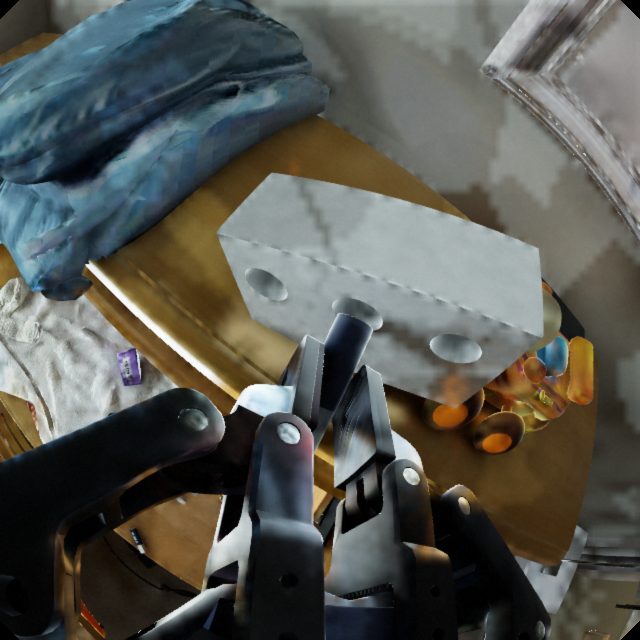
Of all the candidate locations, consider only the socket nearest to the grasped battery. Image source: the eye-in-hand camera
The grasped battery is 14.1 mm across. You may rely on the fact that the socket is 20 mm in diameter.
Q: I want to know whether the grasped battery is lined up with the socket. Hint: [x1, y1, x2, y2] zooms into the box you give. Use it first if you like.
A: [280, 280, 430, 430]
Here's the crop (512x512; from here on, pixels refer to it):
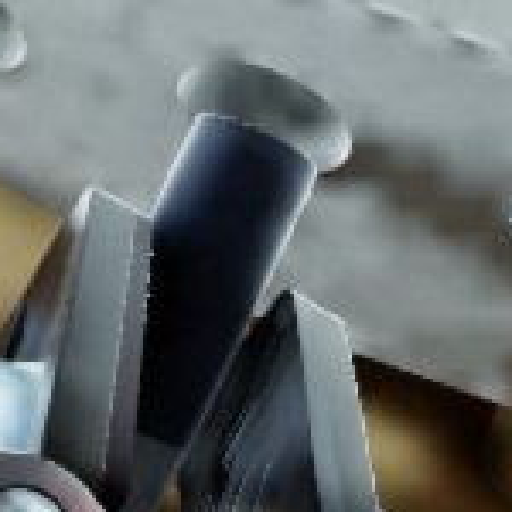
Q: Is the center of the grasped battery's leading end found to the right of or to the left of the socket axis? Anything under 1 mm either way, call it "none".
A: none
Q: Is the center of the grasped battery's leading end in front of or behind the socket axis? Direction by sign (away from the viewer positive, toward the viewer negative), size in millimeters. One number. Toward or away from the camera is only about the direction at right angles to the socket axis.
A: -2
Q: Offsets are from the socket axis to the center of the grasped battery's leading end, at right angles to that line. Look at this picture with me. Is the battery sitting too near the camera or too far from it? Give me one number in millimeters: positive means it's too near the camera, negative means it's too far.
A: +2 mm
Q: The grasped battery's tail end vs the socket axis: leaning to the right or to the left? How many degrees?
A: left, 2°
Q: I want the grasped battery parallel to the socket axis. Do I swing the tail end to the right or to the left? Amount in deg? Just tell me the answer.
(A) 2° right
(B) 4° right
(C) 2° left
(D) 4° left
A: A
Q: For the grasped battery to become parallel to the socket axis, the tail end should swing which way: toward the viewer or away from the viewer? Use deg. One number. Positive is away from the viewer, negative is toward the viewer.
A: -19
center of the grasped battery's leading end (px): [259, 140]
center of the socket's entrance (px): [262, 120]
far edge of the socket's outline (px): [245, 161]
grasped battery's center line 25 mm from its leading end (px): [157, 356]
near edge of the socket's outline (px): [282, 73]
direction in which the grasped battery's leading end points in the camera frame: [0.43, -0.89, 0.15]
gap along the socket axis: 4 mm
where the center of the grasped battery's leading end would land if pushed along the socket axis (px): [271, 112]
